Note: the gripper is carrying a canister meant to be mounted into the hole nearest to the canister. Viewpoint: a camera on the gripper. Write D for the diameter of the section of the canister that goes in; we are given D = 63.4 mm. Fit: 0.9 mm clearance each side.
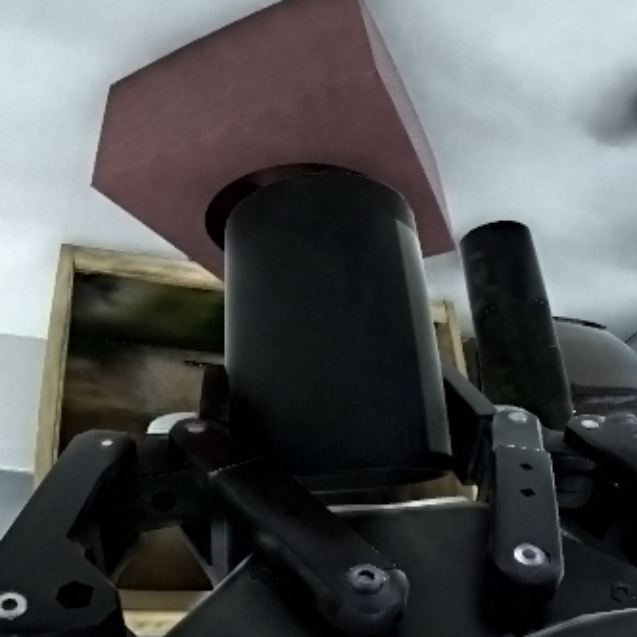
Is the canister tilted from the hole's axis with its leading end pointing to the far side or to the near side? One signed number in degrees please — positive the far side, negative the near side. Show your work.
If it were straight, the canister would be seen about 57° from end-on
It's seen about 58° from end-on
Its rear end leans 58 - 57 = 1° to the far side, so its leading end points to the near side
Final answer: -1

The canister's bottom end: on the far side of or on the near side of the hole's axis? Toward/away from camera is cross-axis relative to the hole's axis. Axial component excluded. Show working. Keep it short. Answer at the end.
Leading end at [319, 226], hole at [299, 223]
Gap along the axis ≈ 4.1 mm
Pushed straight in, it lands at [318, 215]
Its miss has a component of 6.0 px to the near side
Scale that way ≈ 1.61 px/mm
Offset = 6.0 / 1.61 = 3.7 mm
Final answer: near side

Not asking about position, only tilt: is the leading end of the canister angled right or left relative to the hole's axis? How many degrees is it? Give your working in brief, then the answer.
Leading end at [319, 226]
50 mm back along its center line: [332, 371]
If it were straight, that would be at [330, 370]
The difference has a component of 1.1 px right
At about 3.38 px/mm, that's 1.1 / 3.38 = 0.3 mm
Its rear end leans asin(0.3 / 50) = 0° that way
Final answer: 0°
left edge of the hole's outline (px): [206, 231]
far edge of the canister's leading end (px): [321, 269]
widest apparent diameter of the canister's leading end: 186 px
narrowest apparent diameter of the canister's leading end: 99 px
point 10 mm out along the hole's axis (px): [301, 248]
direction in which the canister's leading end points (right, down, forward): [-0.02, -0.92, 0.39]
